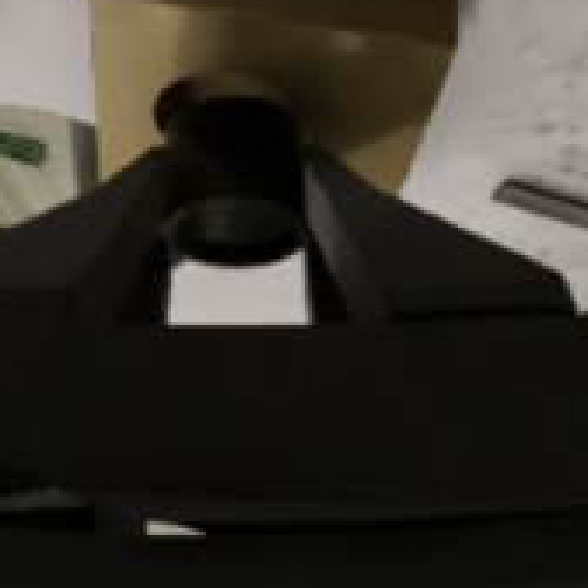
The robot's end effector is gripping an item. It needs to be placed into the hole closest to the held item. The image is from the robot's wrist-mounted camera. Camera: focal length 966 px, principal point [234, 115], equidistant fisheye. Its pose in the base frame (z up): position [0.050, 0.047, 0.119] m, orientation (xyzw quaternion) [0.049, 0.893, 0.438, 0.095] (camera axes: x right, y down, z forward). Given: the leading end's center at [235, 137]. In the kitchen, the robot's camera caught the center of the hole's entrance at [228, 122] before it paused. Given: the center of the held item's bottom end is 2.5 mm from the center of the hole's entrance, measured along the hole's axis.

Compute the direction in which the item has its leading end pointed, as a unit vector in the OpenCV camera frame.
[0.00, -0.81, 0.59]
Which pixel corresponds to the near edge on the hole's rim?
[235, 74]
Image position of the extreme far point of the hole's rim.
[221, 164]
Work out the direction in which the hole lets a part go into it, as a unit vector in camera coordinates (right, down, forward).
[0.13, -0.79, 0.60]
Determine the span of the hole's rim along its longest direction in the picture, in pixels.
152
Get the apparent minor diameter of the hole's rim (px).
90
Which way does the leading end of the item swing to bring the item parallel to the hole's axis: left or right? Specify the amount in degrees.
8 deg right
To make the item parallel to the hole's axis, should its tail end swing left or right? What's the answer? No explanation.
Left
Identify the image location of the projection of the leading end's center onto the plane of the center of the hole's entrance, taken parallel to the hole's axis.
[237, 125]
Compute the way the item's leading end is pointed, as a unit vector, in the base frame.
[0.13, -0.04, -0.99]
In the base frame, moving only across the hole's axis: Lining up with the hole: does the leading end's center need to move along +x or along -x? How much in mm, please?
2 mm +x
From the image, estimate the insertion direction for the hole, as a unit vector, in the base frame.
[0.00, 0.00, -1.00]
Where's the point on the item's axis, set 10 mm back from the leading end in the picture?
[236, 186]
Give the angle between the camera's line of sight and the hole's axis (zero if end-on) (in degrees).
54
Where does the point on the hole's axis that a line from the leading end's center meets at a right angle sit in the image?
[226, 133]
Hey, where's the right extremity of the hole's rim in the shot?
[303, 134]
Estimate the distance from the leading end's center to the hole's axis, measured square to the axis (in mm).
2
